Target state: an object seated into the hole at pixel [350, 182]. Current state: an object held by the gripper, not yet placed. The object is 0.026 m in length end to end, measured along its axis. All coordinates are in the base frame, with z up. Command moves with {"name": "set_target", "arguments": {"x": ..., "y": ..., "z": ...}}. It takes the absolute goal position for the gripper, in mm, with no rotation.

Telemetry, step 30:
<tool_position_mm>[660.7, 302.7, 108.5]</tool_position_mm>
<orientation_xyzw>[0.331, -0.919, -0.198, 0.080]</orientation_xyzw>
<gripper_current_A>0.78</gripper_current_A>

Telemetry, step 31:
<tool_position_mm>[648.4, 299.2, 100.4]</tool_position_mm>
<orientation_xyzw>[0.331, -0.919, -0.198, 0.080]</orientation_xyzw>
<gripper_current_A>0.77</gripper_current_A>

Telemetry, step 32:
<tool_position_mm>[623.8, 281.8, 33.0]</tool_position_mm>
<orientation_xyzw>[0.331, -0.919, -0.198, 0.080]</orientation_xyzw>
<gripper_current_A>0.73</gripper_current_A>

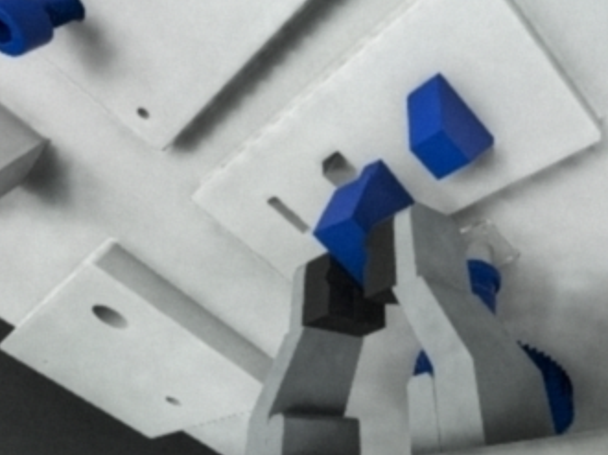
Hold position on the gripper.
{"name": "set_target", "arguments": {"x": 623.8, "y": 281.8, "z": 33.0}}

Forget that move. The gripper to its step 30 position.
{"name": "set_target", "arguments": {"x": 660.7, "y": 302.7, "z": 108.5}}
